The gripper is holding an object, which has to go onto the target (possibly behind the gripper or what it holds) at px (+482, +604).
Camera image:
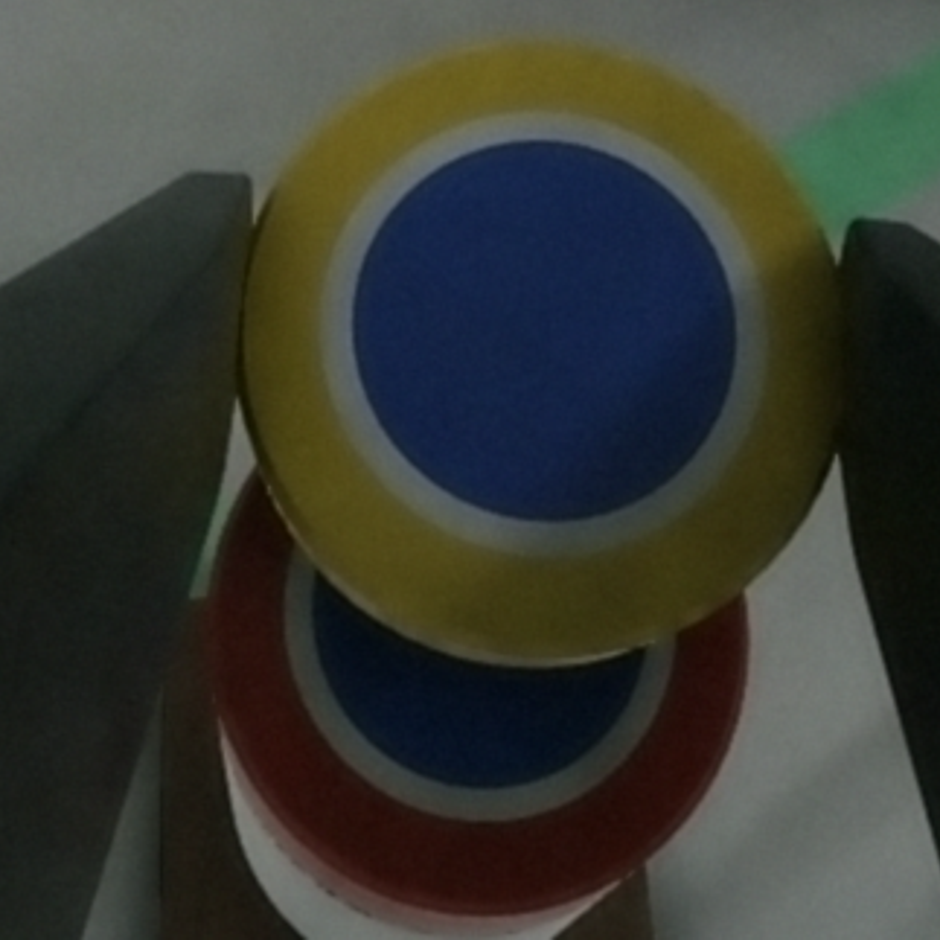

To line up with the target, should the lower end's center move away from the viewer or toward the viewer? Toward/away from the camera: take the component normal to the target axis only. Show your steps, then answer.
Lower end at (527, 365), target at (482, 604)
Gap along the axis ≈ 13.2 mm
Pushed straight on, it lands at (507, 431)
Its miss has a component of 172.0 px away from the viewer
Scale that way ≈ 12.94 px/mm
Offset = 172.0 / 12.94 = 13.3 mm
So: toward
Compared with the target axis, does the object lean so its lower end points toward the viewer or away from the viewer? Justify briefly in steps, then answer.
Lower end at (527, 365)
10 mm back along its center line: (540, 332)
If it were straight, that would be at (545, 306)
The difference has a component of 25.2 px toward the viewer
At about 13.74 px/mm, that's 25.2 / 13.74 = 1.8 mm
Its rear end leans asin(1.8 / 10) = 10° that way, so its lower end points away from the viewer
So: away
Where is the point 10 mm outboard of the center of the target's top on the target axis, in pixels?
(495, 565)
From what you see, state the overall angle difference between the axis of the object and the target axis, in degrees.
11 degrees
